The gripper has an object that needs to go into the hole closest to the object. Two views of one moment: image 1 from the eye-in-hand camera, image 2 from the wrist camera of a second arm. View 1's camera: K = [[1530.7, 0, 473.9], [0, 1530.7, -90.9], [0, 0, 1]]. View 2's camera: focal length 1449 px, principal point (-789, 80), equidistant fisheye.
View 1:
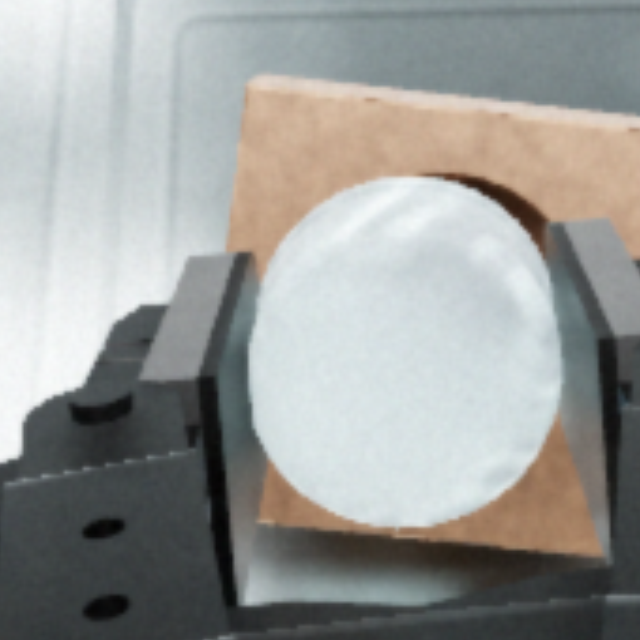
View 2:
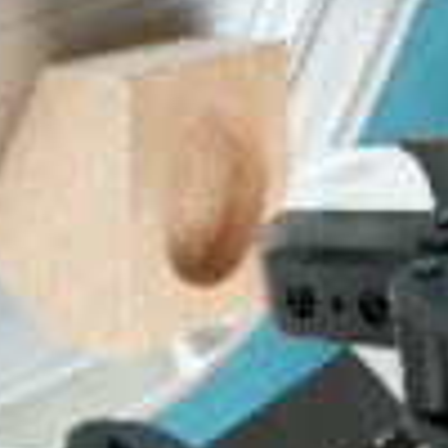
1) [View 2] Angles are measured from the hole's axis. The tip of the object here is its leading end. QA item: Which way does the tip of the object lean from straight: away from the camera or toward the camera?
The tip leans 4.7° away from the camera.

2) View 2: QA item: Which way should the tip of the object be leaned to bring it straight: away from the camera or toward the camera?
The tip should be leaned 4.7° toward the camera.

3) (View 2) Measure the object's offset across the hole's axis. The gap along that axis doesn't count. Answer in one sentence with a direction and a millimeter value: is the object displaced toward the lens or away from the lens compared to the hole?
It is displaced 6.0 mm away from the lens.

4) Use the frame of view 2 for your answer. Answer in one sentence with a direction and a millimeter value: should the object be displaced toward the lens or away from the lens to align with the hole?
It should be displaced 6.0 mm toward the lens.

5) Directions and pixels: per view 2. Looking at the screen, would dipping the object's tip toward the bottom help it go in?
No

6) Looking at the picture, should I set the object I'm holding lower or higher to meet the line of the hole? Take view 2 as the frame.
higher

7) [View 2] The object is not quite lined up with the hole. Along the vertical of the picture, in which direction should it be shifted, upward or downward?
Upward

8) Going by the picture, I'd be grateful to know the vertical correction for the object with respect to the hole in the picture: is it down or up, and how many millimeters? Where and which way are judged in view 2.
Up, 3.6 mm
